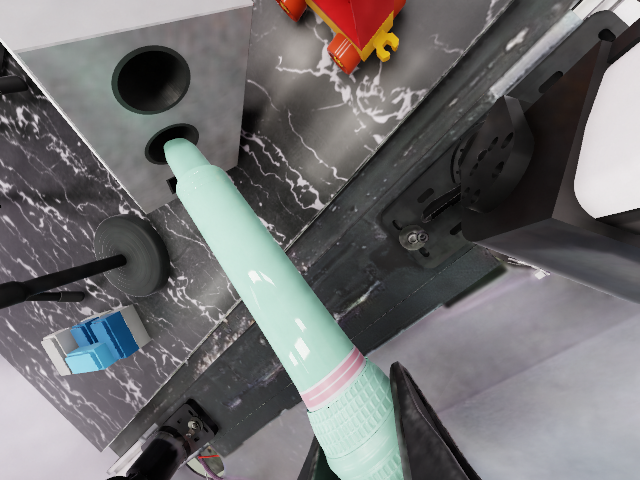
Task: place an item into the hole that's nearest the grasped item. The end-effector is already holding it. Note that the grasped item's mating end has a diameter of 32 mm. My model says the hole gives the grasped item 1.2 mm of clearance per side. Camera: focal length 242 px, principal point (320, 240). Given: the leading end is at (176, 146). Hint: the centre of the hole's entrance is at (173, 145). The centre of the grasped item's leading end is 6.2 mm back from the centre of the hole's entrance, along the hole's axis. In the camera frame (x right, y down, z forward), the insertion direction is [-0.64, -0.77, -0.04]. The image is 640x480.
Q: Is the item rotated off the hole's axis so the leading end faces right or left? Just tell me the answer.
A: right
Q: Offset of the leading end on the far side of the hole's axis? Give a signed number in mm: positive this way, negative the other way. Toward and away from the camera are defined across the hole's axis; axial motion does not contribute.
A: -6.8
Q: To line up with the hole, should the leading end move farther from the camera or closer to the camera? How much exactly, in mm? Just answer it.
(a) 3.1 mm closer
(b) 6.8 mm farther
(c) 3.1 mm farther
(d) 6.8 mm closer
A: b
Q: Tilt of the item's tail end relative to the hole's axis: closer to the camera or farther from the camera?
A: closer
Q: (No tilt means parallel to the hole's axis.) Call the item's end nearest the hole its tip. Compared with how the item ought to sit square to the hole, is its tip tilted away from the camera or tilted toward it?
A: Away from the camera
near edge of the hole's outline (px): (162, 132)
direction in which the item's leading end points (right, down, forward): [-0.60, -0.76, 0.25]
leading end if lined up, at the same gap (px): (179, 152)
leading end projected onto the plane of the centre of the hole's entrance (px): (170, 139)
